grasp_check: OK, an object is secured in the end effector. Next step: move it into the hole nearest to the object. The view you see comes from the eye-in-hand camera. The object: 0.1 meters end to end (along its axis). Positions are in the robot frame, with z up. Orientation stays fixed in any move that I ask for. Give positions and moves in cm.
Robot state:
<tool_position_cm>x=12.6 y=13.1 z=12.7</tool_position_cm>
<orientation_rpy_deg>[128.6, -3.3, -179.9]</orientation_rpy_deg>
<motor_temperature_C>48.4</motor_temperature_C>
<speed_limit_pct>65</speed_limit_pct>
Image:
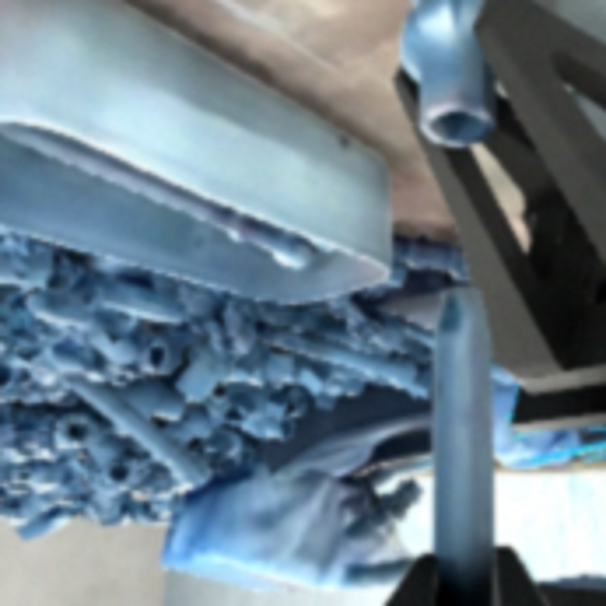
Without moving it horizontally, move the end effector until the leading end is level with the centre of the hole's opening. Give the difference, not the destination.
x=0.0 y=0.0 z=-3.4
